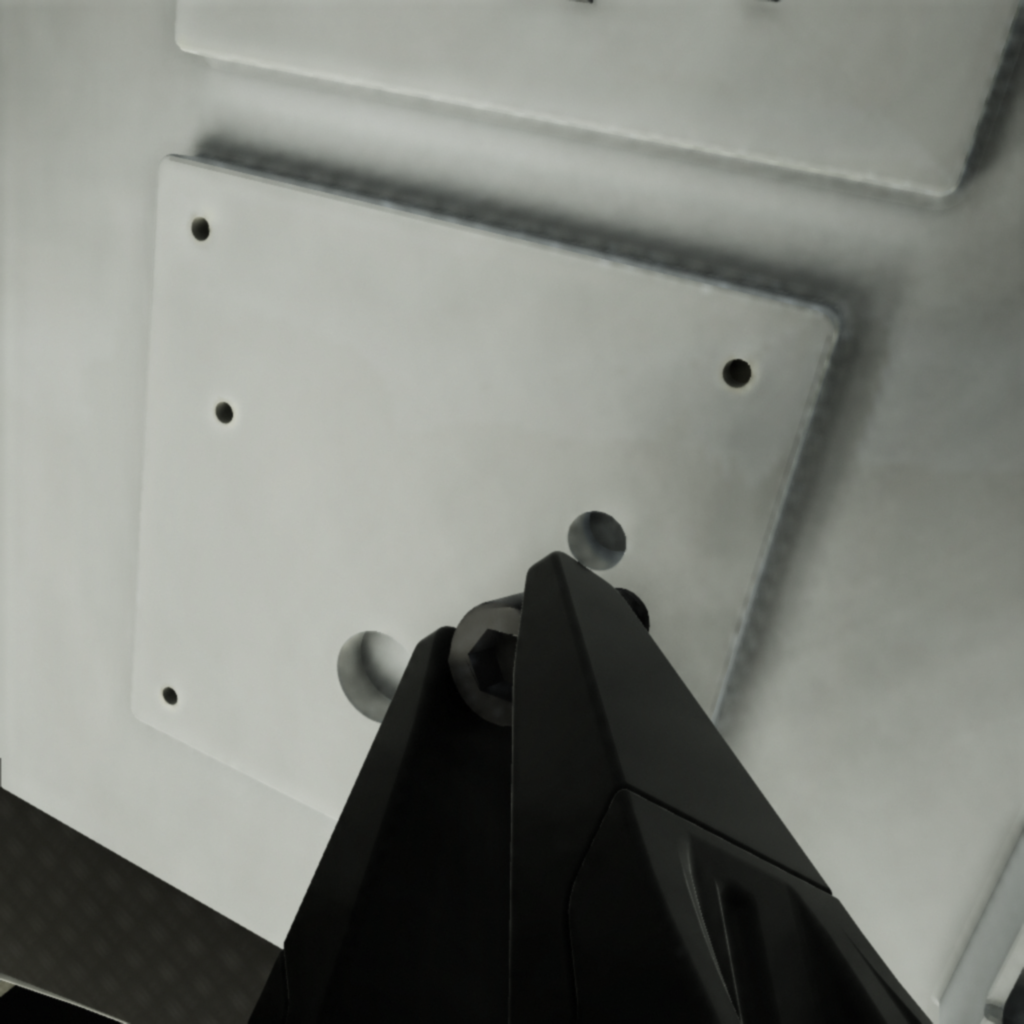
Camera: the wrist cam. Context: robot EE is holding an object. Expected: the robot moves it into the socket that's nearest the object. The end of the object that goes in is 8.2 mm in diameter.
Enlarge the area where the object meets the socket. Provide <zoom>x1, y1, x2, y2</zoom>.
<zoom>460, 470, 770, 780</zoom>
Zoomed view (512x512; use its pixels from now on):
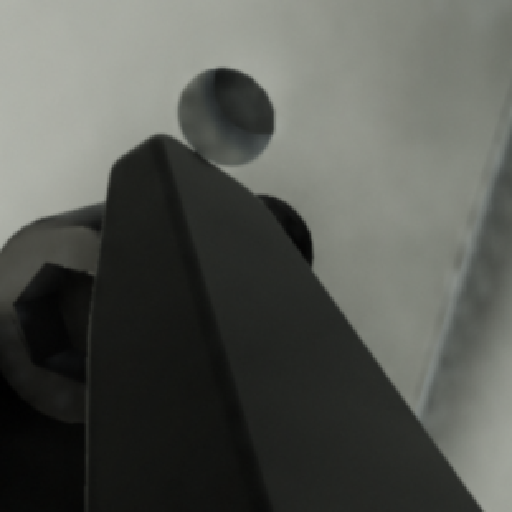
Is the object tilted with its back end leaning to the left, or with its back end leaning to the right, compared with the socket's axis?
left
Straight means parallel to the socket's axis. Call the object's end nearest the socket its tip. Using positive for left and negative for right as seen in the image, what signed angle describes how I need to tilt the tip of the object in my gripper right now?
9°
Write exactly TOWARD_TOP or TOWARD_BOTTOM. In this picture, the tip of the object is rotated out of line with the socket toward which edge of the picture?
TOWARD_BOTTOM
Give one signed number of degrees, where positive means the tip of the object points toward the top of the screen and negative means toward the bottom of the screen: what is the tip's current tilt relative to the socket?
-10
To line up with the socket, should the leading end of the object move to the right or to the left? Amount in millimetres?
left, 9.7 mm
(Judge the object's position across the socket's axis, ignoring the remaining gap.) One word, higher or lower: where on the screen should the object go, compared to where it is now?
higher
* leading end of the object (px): (264, 246)
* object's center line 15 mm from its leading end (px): (168, 282)
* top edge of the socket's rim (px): (226, 69)
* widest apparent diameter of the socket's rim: 100 px
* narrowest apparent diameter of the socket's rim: 89 px
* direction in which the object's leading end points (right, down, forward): [0.54, -0.07, 0.84]
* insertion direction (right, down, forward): [0.41, -0.25, 0.87]
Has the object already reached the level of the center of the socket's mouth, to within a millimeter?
no
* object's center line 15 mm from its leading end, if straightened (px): (196, 325)
